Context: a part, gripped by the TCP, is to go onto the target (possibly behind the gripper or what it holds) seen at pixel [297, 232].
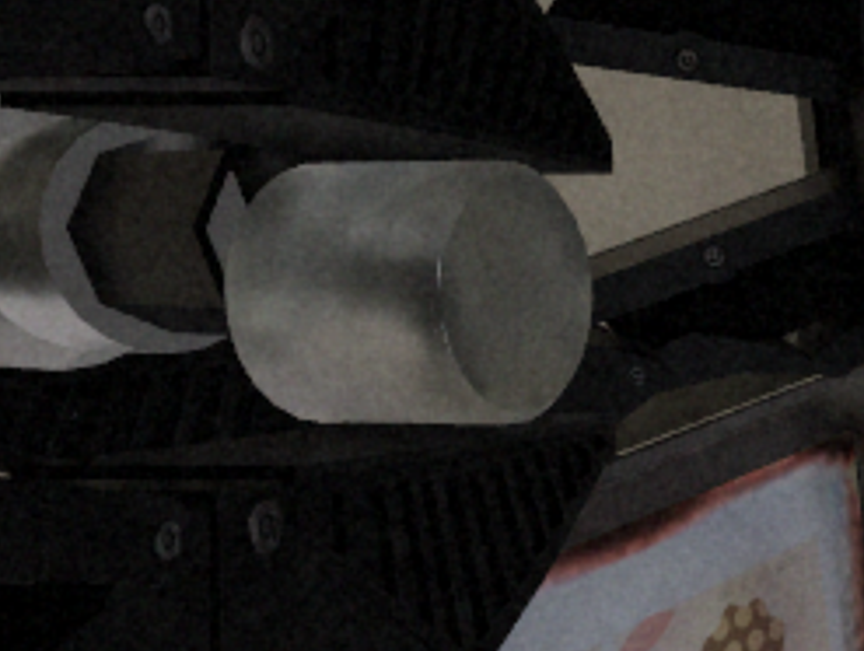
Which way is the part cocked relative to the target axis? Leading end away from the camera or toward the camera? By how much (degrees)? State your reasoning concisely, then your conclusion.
If it were straight, the part would be seen about 37° from end-on
It's seen about 49° from end-on
Its back end leans 49 - 37 = 12° away from the camera, so its leading end points toward the camera
Answer: Toward, 12°

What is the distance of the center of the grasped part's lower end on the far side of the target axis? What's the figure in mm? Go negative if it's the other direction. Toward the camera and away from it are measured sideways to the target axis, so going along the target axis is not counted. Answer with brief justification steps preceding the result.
Leading end at x=328, y=293, target at x=297, y=232
Gap along the axis ≈ 5.2 mm
Pushed straight on, it lands at x=298, y=292
Its miss has a component of 0.8 px away from the camera
Scale that way ≈ 7.83 px/mm
Offset = 0.8 / 7.83 = 0.1 mm
Answer: 0.1

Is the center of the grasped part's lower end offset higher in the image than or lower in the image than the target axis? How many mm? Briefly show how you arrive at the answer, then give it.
Leading end at x=328, y=293, target at x=297, y=232
Gap along the axis ≈ 5.2 mm
Pushed straight on, it lands at x=298, y=292
Its miss has a component of 59.9 px down in the image
Scale that way ≈ 8.46 px/mm
Offset = 59.9 / 8.46 = 7.1 mm
Answer: Lower, 7.1 mm

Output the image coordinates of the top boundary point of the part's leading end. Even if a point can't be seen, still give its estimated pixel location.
x=325, y=162

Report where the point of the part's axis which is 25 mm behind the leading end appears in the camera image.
x=517, y=292
